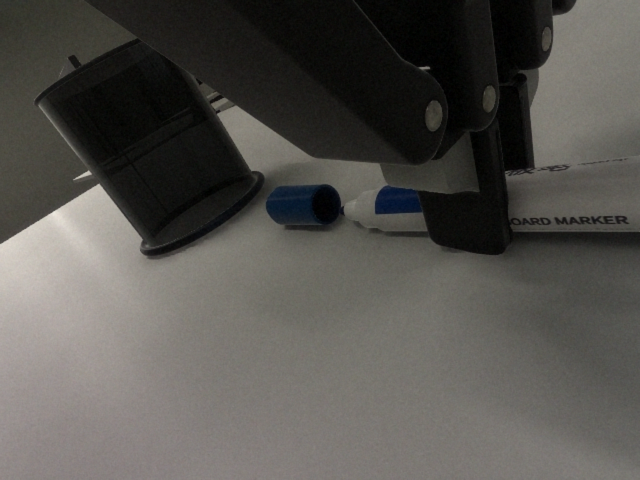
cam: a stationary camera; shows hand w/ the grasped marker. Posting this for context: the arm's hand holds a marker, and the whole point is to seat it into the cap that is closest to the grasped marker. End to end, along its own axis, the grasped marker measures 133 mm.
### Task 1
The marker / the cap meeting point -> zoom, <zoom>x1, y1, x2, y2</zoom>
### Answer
<zoom>290, 140, 410, 260</zoom>
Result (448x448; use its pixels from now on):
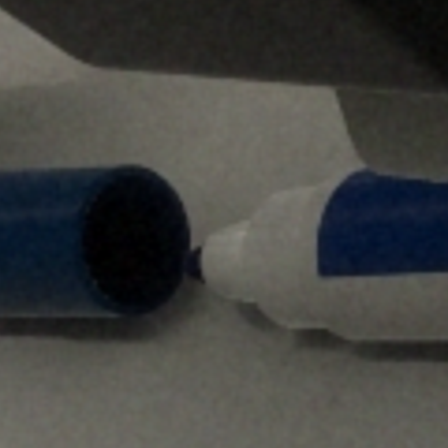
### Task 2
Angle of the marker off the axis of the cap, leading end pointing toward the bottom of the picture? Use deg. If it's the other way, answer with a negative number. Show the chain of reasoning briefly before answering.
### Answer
Leading end at (188, 264)
30 mm back along its center line: (404, 252)
If it were straight, that would be at (409, 264)
The difference has a component of 12.0 px toward the top of the picture
At about 11.32 px/mm, that's 12.0 / 11.32 = 1.1 mm
Its tail end leans asin(1.1 / 30) = 2° that way, so its leading end points toward the bottom of the picture
Answer: +2
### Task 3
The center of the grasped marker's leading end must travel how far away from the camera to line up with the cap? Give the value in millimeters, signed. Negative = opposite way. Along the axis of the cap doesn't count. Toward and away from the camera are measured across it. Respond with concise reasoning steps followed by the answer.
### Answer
Leading end at (188, 264), cap at (134, 241)
Gap along the axis ≈ 7.3 mm
Pushed straight in, it lands at (143, 264)
Its miss has a component of 8.8 px further from the camera
Scale that way ≈ 7.29 px/mm
Offset = 8.8 / 7.29 = 1.2 mm
Answer: -1.2
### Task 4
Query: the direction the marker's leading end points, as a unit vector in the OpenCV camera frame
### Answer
[-0.60, -0.02, 0.80]
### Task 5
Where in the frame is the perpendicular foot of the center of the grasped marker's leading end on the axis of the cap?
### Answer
(179, 240)
